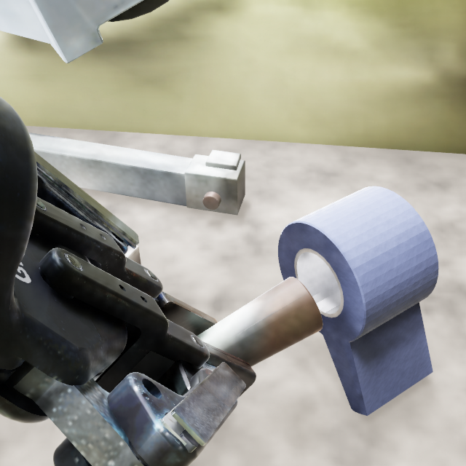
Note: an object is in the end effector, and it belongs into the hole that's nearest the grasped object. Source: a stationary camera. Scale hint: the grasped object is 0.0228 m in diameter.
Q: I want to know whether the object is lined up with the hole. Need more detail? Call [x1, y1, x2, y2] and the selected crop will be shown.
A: [180, 170, 360, 350]
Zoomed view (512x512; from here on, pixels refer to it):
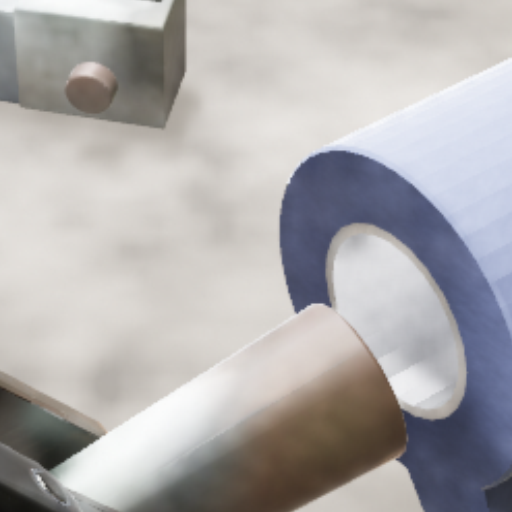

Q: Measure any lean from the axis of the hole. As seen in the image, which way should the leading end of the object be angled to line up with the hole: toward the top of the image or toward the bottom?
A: bottom

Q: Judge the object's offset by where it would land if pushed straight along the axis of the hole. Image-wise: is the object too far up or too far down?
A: Too far down

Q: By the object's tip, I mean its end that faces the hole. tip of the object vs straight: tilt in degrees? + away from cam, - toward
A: -12°
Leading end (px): [358, 378]
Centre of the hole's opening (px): [393, 321]
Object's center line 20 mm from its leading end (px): [230, 452]
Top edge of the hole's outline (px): [347, 237]
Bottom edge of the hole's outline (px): [440, 407]
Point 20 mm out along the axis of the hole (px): [275, 384]
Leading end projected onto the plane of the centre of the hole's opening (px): [407, 351]
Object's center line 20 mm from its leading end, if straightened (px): [237, 443]
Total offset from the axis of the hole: 4.4 mm
